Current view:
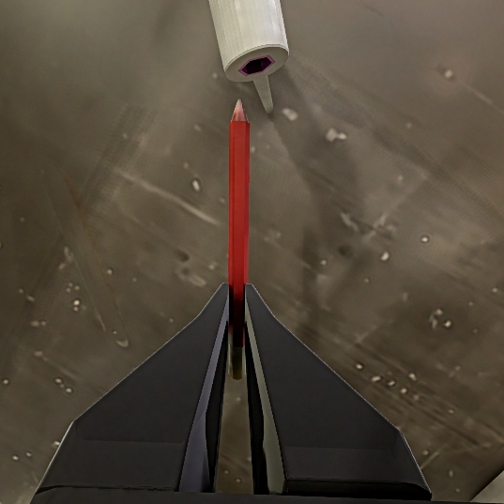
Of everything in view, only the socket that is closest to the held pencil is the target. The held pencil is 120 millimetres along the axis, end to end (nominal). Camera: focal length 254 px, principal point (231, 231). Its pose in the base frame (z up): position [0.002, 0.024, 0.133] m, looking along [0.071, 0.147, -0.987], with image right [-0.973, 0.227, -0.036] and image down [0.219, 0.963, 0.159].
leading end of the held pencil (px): (239, 96)
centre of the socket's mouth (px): (256, 66)
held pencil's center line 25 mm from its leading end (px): (239, 162)
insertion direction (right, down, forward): [-0.23, -0.96, -0.15]
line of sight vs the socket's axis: 67.5 degrees
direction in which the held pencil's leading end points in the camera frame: [0.01, -0.99, -0.13]
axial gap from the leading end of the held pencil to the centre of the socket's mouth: 2.6 mm
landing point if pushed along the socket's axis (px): (238, 89)
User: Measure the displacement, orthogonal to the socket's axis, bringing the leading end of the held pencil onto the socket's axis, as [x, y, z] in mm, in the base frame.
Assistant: [-6.4, 0.0, 15.8]
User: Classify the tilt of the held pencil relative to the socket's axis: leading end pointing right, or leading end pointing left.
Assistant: right
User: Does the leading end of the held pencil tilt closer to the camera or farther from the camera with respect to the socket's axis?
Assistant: farther
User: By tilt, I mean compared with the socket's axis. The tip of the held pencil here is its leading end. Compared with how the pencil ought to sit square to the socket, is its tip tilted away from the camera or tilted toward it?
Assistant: Away from the camera
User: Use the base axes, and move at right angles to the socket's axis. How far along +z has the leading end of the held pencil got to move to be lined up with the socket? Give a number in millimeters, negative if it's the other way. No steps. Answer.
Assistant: 15.8
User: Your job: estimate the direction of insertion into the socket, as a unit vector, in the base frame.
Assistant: [0.00, -1.00, 0.00]
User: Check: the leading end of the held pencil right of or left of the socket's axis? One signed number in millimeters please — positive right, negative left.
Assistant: -8.0
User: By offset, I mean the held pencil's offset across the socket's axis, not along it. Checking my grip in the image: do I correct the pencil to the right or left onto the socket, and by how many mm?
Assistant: Right, 8.0 mm
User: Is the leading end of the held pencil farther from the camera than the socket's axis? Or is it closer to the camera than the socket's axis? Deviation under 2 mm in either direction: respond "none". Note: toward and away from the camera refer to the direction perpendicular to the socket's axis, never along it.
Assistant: farther
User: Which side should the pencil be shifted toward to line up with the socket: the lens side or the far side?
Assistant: the lens side
